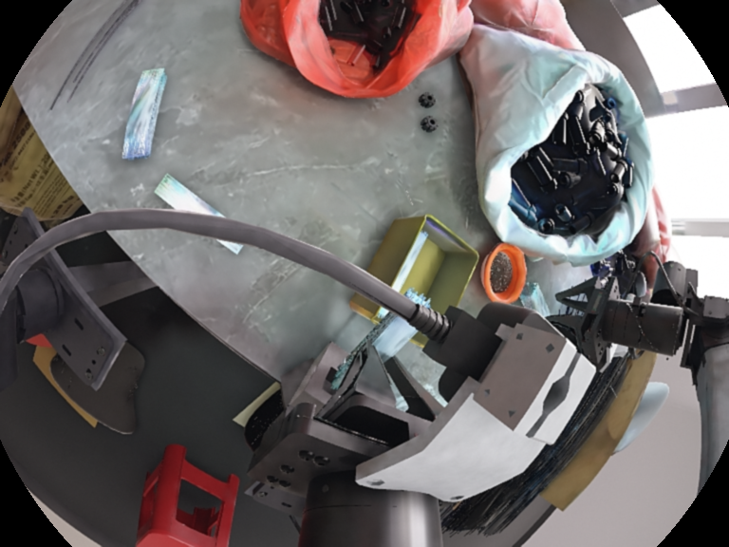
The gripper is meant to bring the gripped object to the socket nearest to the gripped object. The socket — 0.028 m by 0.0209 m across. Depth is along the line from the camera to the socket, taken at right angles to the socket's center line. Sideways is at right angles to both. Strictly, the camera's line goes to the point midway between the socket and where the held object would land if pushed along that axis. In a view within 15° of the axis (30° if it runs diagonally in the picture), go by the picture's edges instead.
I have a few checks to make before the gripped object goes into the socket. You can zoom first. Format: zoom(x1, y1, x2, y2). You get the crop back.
zoom(280, 300, 410, 430)
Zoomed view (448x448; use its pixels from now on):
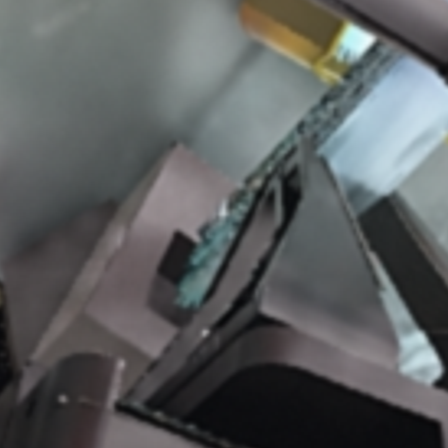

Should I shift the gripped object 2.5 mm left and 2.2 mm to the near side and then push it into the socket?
No. Roll the gripped object 2° clockwise, as seen from its back end. Then make that move, and push it straight in.

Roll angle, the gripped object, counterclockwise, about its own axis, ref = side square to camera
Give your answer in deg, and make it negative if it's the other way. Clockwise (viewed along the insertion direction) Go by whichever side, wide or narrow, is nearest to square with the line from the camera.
+18

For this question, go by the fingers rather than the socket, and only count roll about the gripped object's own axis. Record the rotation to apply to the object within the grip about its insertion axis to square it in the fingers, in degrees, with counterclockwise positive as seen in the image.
+8°

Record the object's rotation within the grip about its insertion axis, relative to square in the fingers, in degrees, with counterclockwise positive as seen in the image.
-8°
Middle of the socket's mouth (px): (194, 288)
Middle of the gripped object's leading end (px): (213, 284)
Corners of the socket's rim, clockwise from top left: (176, 228), (244, 274), (215, 352), (139, 302)
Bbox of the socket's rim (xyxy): [139, 228, 244, 352]
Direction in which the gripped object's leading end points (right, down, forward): [-0.55, 0.73, 0.41]
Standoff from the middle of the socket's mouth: 3.0 mm
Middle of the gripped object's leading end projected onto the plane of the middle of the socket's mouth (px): (206, 291)
